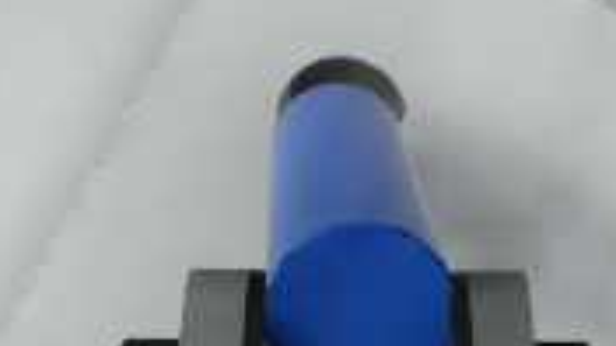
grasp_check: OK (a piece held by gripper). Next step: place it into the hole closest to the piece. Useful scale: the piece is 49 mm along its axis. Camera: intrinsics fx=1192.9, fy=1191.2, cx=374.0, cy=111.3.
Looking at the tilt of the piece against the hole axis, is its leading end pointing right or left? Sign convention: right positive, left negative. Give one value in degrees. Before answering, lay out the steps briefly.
Leading end at [336, 145]
30 mm back along its center line: [348, 232]
If it were straight, that would be at [313, 233]
The difference has a component of 34.6 px right
At about 10.29 px/mm, that's 34.6 / 10.29 = 3.4 mm
Its tail end leans asin(3.4 / 30) = 7° that way, so its leading end points left
So: -7
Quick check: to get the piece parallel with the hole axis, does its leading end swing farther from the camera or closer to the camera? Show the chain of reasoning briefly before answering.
Leading end at [336, 145]
30 mm back along its center line: [348, 232]
If it were straight, that would be at [313, 233]
The difference has a component of 8.8 px closer to the camera
At about 9.65 px/mm, that's 8.8 / 9.65 = 0.9 mm
Its tail end leans asin(0.9 / 30) = 2° that way, so its leading end points farther from the camera
So: closer
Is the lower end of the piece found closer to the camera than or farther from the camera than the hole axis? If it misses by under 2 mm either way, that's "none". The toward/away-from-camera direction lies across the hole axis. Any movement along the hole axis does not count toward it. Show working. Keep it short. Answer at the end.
Leading end at [336, 145], hole at [342, 120]
Gap along the axis ≈ 12.1 mm
Pushed straight in, it lands at [343, 120]
Its miss has a component of 0.3 px closer to the camera
Scale that way ≈ 7.33 px/mm
Offset = 0.3 / 7.33 = 0.0 mm
So: none
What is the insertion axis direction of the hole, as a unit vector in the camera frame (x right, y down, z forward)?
[0.04, -0.26, 0.97]
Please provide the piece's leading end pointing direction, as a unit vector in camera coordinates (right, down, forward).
[-0.07, -0.25, 0.96]
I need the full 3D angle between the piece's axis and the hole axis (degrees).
7
